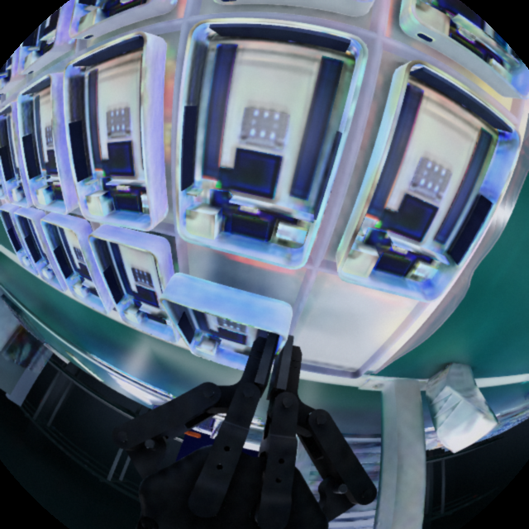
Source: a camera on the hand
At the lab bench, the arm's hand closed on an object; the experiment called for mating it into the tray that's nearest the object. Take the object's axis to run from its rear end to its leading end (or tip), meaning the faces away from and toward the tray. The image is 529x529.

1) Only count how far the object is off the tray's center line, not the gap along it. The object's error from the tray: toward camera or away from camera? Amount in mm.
Toward camera, 3.8 mm.
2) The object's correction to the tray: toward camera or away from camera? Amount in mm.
Away from camera, 3.8 mm.
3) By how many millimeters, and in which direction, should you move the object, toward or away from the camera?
3.8 mm away from the camera
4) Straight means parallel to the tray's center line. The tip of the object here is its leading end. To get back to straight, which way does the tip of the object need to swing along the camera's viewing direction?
Away from the camera
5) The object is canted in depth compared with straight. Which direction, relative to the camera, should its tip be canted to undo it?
Away from the camera
